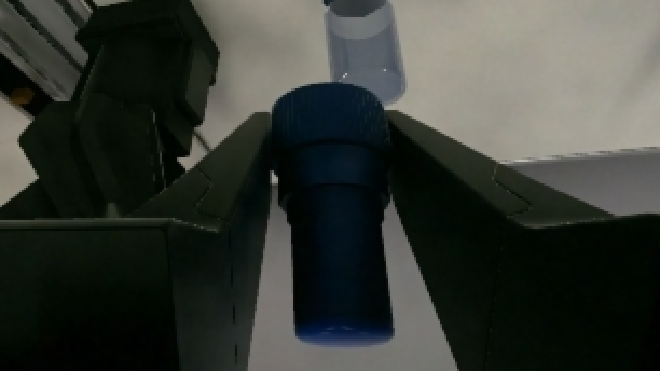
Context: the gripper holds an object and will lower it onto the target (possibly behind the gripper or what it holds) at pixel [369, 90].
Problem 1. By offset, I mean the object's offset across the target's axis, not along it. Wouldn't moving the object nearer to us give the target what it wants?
No
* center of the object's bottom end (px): x=326, y=114
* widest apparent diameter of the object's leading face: 113 px
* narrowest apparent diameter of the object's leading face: 60 px
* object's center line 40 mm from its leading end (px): x=341, y=305
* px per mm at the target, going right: 3.7
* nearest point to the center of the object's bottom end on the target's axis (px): x=374, y=128
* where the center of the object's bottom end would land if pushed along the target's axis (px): x=324, y=76
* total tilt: 1°
